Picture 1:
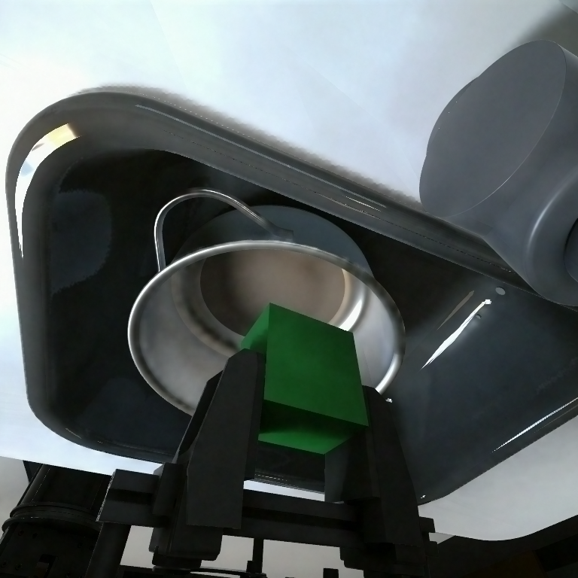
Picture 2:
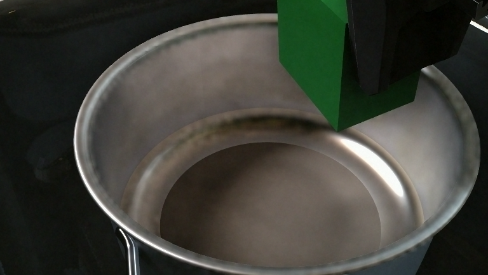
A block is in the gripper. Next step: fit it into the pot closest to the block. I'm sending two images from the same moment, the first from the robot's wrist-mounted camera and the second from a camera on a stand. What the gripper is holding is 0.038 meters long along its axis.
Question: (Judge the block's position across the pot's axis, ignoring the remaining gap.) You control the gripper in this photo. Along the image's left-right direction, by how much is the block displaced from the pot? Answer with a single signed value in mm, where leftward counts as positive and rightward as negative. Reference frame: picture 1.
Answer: -12 mm

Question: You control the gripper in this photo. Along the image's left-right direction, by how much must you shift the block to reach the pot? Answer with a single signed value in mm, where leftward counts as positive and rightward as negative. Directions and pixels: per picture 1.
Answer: +12 mm

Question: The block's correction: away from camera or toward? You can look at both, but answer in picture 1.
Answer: Away from the camera.

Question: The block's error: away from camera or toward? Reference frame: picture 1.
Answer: Toward the camera.

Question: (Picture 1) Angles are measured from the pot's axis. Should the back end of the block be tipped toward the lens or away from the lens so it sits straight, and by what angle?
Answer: Toward the lens, 7°

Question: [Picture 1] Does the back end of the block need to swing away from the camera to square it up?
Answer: No

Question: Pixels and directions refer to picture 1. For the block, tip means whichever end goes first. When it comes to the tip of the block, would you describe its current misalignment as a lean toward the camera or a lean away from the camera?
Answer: Toward
